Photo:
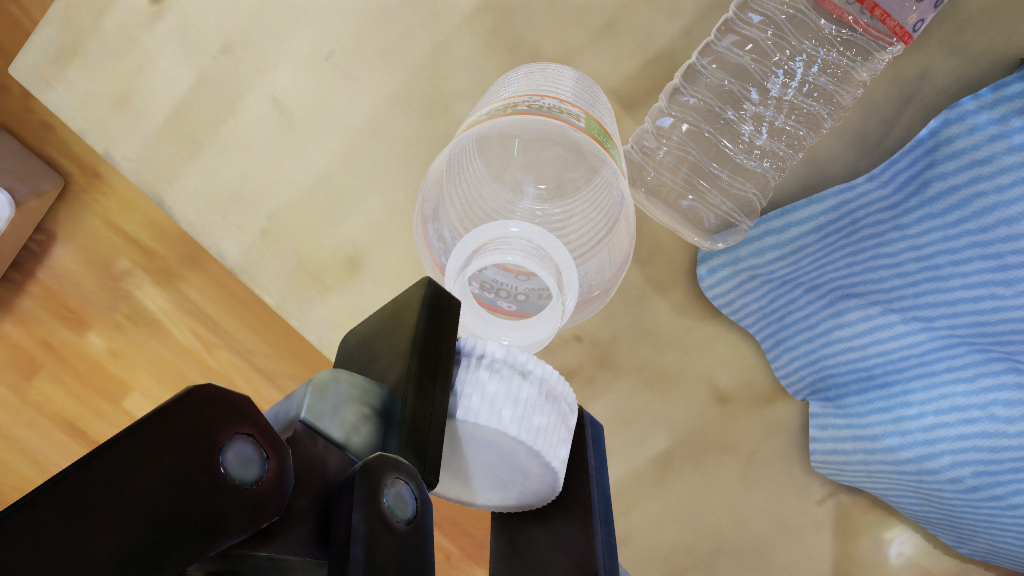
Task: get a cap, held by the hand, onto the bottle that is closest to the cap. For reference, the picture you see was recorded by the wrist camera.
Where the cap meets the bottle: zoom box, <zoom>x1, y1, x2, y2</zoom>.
<zoom>290, 130, 690, 530</zoom>
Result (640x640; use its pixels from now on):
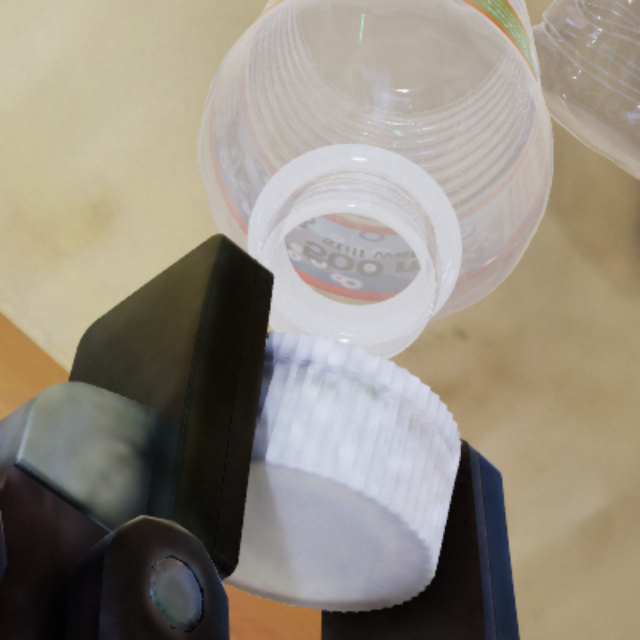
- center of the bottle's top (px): (344, 287)
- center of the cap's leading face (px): (319, 419)
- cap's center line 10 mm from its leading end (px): (296, 501)
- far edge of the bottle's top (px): (326, 365)
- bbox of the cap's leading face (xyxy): [182, 328, 462, 497]
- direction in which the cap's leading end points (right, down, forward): [0.21, -0.73, 0.65]
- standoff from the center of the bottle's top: 39.8 mm
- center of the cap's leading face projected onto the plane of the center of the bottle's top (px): (355, 267)
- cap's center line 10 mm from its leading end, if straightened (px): (307, 472)
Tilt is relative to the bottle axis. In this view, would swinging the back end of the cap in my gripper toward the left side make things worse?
Yes
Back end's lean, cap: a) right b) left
b
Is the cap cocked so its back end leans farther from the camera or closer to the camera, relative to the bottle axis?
farther
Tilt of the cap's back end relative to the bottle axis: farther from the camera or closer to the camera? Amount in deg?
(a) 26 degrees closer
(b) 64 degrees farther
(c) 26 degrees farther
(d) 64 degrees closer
c
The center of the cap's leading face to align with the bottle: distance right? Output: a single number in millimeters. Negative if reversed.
-0.8
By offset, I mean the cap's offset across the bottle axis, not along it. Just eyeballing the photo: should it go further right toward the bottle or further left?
It should go further left.
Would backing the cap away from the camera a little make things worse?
No
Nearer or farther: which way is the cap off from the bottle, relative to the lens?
Nearer
